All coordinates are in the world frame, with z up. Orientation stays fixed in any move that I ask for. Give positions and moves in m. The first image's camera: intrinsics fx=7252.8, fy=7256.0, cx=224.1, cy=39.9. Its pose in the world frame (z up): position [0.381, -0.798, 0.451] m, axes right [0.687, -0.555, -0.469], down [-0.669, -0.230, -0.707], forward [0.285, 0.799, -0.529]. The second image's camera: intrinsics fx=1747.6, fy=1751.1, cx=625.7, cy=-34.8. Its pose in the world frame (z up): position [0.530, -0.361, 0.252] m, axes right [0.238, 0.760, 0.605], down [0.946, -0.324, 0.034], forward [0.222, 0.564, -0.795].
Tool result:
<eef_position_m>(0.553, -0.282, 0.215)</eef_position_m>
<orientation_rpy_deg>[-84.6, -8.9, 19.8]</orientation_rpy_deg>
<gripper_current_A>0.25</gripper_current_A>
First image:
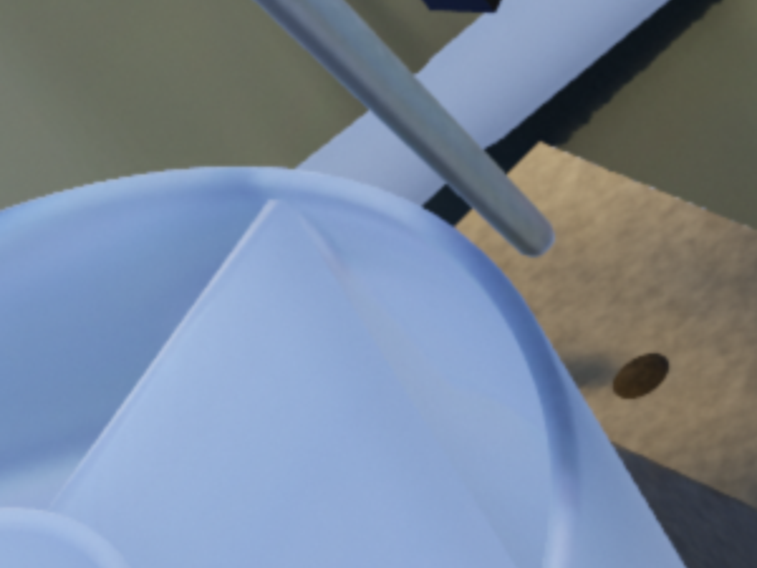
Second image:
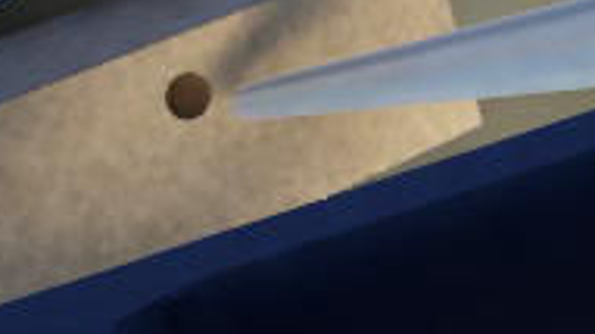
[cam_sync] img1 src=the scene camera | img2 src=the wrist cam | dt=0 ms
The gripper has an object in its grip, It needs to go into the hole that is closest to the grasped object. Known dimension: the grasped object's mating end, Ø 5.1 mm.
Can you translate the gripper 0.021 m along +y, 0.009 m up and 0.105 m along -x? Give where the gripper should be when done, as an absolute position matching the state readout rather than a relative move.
(0.448, -0.261, 0.224)

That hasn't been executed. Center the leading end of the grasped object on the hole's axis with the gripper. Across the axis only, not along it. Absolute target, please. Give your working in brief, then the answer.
Now at (0.553, -0.282, 0.215)
Move by (0.002, 0.002, 0.000)
x: 0.553 + 0.002 = 0.555
y: -0.282 + 0.002 = -0.280
z: 0.215 + 0.000 = 0.215
=> (0.555, -0.280, 0.215)
